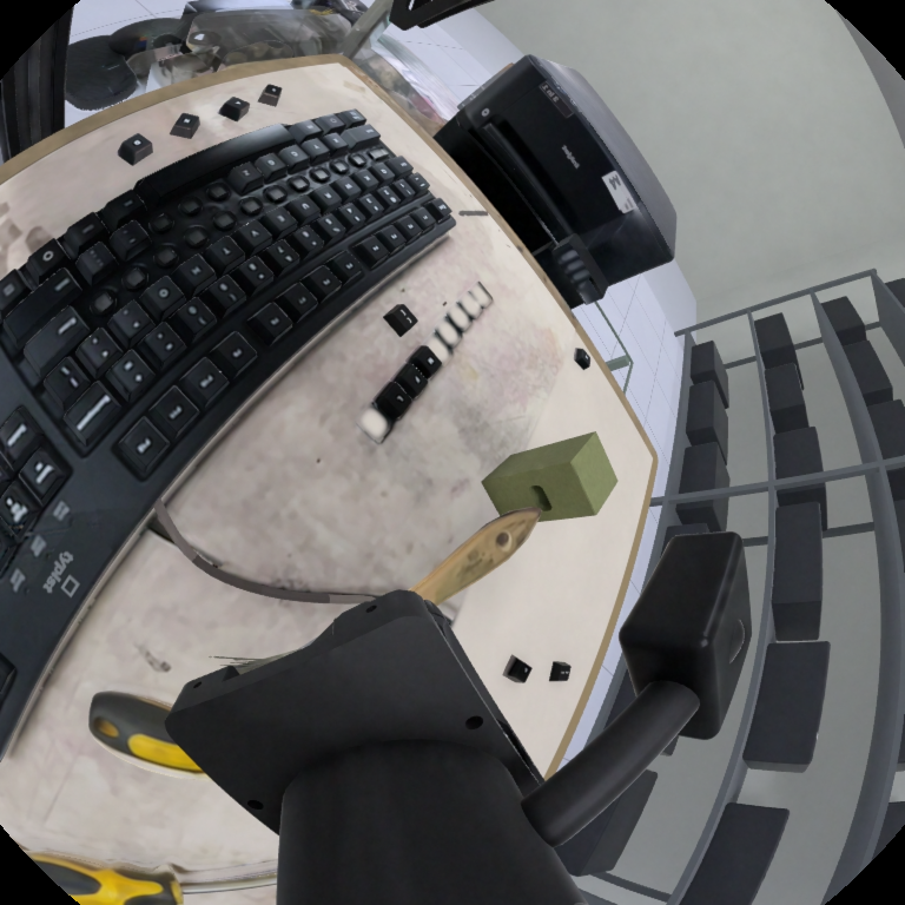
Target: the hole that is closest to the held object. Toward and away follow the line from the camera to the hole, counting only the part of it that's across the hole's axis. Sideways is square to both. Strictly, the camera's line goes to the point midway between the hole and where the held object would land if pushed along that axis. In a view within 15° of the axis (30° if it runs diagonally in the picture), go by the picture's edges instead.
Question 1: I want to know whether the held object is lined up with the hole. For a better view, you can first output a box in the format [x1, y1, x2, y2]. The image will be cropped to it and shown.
[490, 460, 610, 580]
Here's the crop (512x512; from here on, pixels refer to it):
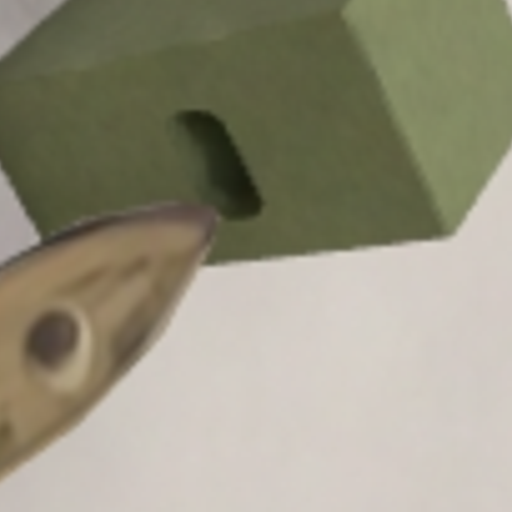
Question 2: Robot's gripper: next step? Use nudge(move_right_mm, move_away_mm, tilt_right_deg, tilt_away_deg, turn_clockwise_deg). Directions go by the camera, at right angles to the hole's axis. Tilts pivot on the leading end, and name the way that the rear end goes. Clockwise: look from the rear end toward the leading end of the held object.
nudge(-3.4, 5.4, 8, -5, 0)
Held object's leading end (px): (207, 211)
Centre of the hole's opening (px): (214, 166)
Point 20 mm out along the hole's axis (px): (141, 248)
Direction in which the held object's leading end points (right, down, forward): [0.74, -0.43, 0.52]
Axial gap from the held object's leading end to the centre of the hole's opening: 12.1 mm
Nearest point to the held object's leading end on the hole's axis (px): (171, 215)
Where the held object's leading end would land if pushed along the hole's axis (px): (249, 161)
